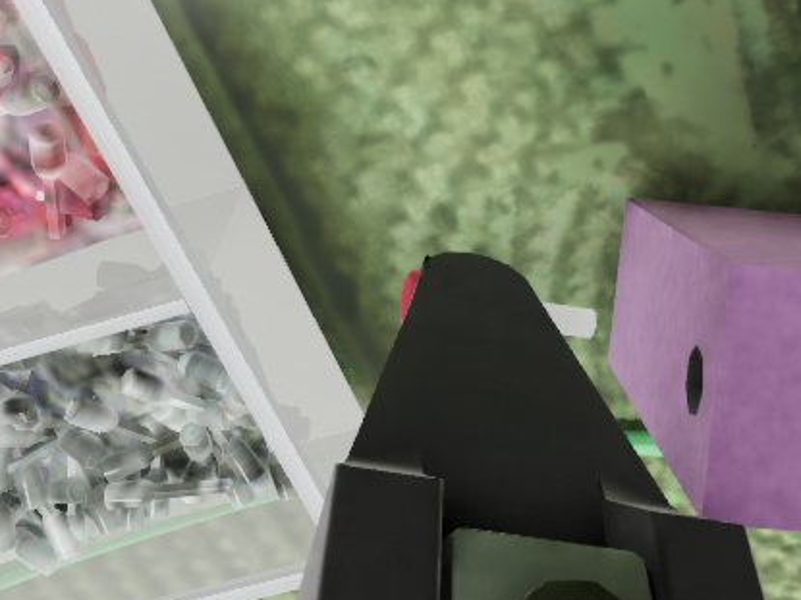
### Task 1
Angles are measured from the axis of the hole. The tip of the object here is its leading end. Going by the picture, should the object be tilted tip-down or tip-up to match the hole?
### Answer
tip-up
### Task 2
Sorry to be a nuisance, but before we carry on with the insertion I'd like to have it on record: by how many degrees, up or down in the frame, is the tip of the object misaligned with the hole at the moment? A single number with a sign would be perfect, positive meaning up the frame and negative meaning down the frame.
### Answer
-3°
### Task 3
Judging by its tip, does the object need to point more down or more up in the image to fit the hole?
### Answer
up
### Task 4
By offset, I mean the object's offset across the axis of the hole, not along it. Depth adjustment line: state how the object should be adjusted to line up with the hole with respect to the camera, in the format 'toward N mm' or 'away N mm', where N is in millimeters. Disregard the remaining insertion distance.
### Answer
toward 2.1 mm
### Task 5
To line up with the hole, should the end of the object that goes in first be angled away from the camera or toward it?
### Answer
toward
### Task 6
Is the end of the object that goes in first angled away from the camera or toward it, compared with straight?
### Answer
away
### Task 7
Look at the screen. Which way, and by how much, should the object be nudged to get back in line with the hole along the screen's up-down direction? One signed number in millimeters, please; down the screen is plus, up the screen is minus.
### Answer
+3.6 mm
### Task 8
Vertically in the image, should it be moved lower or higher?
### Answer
Lower
